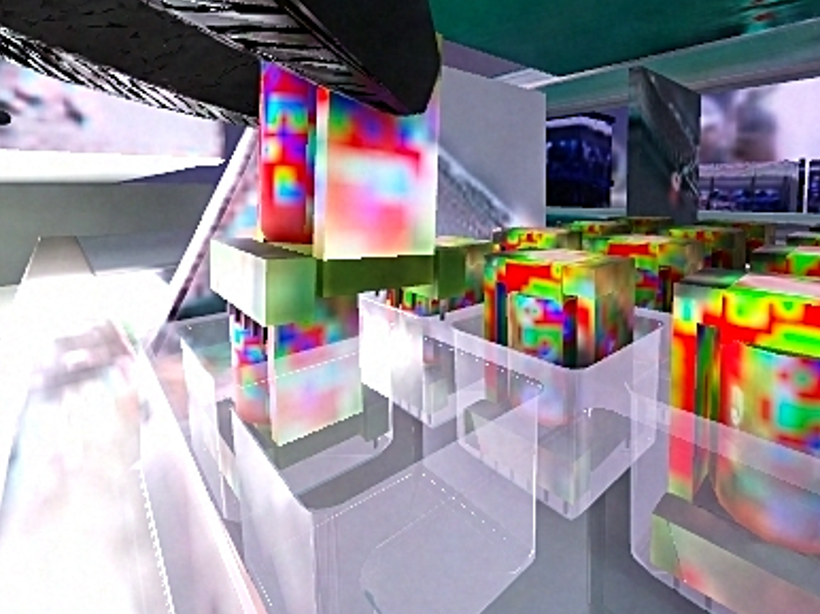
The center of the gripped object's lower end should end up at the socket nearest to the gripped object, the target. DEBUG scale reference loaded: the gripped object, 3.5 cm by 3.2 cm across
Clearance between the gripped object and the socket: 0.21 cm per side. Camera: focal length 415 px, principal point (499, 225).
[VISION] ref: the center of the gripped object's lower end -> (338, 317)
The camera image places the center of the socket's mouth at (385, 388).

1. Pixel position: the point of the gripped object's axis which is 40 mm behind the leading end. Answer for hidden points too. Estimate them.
(345, 105)

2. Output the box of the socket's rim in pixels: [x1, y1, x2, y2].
[220, 332, 551, 518]

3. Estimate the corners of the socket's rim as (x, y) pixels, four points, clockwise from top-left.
(220, 390), (417, 332), (551, 387), (312, 518)

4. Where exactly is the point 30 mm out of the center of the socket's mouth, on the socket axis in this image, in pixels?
(380, 215)

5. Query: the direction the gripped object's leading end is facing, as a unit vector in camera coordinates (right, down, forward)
[-0.05, 1.00, 0.04]

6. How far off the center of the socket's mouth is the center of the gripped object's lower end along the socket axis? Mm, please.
10 mm

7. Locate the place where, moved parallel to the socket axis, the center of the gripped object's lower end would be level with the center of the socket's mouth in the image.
(340, 369)

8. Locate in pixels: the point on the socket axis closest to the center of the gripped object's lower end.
(384, 331)

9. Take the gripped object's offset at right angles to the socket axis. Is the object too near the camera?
No

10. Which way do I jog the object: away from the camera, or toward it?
toward

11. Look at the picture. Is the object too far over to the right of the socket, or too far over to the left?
left

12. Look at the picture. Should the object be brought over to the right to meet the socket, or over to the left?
right

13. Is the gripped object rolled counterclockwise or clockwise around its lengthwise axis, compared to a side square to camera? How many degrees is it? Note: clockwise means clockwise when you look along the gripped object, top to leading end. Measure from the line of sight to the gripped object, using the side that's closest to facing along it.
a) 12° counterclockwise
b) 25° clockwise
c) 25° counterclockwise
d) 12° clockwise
c

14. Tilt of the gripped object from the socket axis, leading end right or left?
left

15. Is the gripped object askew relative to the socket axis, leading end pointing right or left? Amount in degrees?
left, 4°

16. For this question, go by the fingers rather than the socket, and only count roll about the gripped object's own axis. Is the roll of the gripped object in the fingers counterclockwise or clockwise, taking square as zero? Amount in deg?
clockwise, 1°
